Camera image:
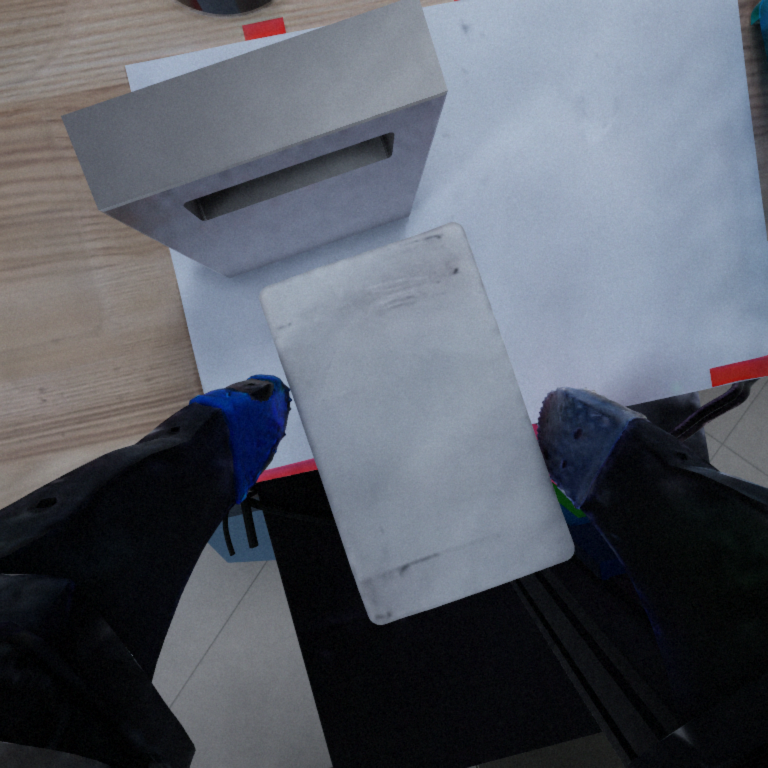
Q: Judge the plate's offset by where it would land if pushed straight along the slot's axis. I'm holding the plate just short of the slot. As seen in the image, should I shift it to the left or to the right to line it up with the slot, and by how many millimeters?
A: To the left, 10.9 mm

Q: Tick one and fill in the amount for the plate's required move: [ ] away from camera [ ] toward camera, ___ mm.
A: Away from camera, 5.3 mm

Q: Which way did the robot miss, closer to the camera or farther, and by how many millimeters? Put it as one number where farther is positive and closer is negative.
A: -5.3 mm

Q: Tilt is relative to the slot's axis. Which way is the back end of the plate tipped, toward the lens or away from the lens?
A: Toward the lens

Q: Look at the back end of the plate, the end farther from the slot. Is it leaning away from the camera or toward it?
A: Toward it

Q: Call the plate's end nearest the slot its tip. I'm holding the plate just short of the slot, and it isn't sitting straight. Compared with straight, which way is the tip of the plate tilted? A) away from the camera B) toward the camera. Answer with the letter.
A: A
